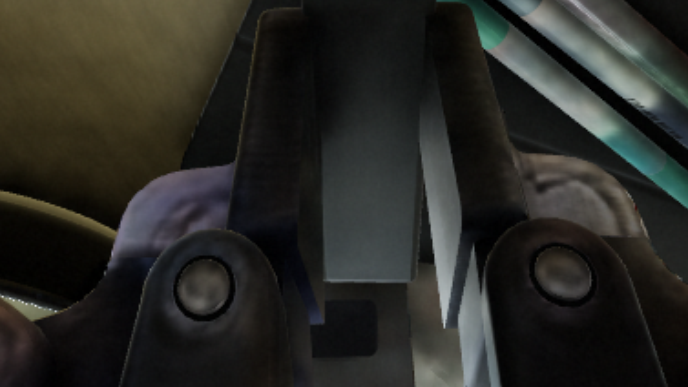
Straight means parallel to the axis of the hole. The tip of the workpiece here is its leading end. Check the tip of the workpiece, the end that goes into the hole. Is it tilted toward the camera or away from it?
Toward the camera
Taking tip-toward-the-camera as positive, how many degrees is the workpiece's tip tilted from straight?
4 degrees
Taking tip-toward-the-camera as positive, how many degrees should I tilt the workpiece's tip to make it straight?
-4 degrees
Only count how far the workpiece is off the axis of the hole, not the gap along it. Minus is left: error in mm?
9.8 mm
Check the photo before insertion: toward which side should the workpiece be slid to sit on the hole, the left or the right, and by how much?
The left, 9.8 mm
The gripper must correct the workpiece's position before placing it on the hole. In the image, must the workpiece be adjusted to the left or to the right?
To the left
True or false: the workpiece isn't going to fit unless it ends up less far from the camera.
True
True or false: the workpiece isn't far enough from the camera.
False
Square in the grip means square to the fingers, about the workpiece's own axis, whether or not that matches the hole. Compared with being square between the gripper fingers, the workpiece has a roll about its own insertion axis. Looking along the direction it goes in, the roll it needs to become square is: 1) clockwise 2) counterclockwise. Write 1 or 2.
2
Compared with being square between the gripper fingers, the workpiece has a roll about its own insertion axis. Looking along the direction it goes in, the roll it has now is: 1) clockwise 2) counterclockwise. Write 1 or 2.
1
